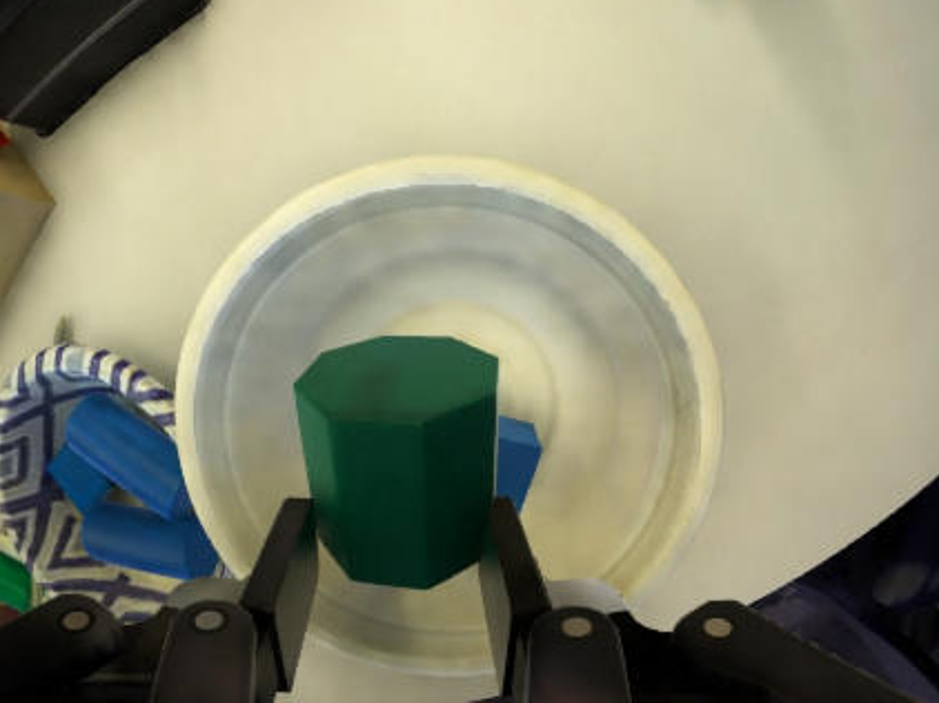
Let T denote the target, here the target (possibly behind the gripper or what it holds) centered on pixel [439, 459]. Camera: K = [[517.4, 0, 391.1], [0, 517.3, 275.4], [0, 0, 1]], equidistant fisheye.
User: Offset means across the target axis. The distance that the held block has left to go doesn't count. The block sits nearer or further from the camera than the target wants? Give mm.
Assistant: Nearer, 12.6 mm.

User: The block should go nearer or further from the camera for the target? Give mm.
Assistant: Further, 12.6 mm.

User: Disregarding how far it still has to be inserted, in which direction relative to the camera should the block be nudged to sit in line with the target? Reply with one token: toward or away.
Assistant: away

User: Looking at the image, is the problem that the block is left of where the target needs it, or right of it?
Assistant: It's left of it.

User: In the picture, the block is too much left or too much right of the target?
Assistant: Too much left

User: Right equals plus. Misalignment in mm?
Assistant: -8.3 mm

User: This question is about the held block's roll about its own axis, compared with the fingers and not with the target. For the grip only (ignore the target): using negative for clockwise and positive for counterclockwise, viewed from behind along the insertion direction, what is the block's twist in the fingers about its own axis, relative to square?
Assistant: 3°

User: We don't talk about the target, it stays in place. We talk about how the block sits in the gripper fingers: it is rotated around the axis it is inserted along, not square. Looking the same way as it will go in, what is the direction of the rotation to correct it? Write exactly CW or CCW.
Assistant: CW

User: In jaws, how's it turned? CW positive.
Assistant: -3°

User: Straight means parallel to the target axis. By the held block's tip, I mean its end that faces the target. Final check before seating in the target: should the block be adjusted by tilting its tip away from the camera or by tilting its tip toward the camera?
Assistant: It should be adjusted by tilting its tip 14° away from the camera.

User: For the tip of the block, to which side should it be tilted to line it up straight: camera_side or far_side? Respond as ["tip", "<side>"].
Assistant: ["tip", "far_side"]

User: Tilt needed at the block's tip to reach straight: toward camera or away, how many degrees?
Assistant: Away, 14°
